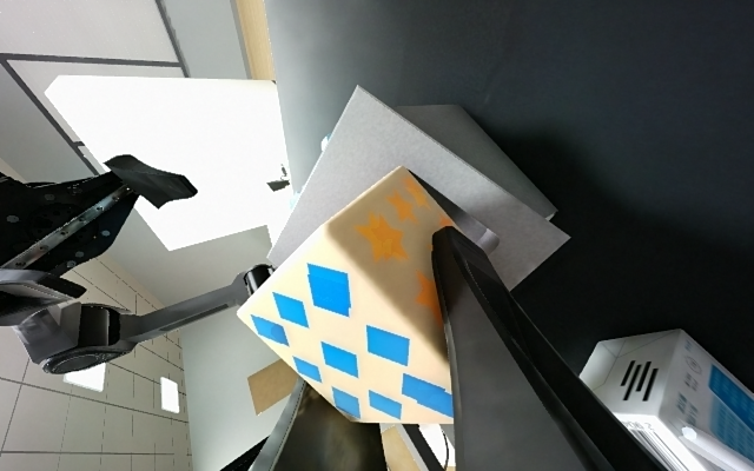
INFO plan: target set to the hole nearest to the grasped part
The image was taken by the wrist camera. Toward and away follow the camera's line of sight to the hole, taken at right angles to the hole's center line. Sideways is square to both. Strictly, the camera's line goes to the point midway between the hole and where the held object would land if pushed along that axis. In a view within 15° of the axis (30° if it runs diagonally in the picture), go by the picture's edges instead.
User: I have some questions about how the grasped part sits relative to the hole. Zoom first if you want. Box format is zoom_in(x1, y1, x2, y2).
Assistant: zoom_in(250, 70, 580, 400)
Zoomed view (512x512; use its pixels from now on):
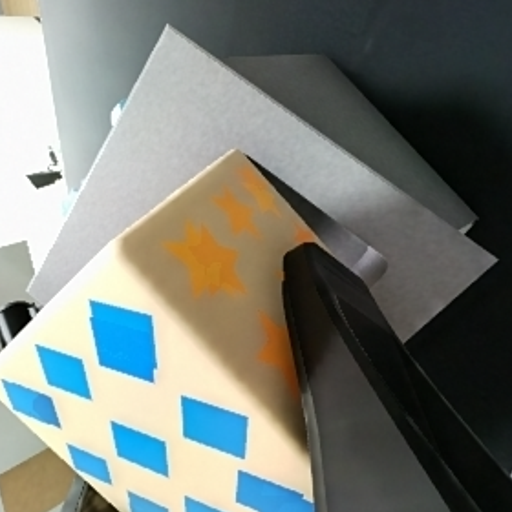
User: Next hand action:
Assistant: Tilt the grasped part's back end 16 degrees closer to the camera, pivoting on its leading end. Turn it 13 degrees counterclockwise, as seen from its back end. Shift the grasped part 5 mm right and 1 mm farther from the camera. Then push it straight in.
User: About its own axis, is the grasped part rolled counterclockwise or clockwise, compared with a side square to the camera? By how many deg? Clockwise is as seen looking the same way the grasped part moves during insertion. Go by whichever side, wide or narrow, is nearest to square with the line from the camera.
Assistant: Clockwise, 23 degrees
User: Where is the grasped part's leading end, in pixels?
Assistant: (235, 278)
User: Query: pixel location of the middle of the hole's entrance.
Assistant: (251, 277)
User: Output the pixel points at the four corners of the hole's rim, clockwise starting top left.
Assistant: (232, 144), (395, 263), (267, 391), (135, 287)
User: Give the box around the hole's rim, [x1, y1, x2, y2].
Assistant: [135, 144, 395, 391]
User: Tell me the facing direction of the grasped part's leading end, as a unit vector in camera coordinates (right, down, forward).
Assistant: [0.37, -0.46, 0.81]
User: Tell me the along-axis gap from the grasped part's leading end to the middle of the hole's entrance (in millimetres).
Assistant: 12 mm
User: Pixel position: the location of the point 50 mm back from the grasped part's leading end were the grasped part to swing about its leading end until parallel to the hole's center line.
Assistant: (188, 366)
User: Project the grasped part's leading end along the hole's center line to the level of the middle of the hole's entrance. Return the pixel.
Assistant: (240, 268)
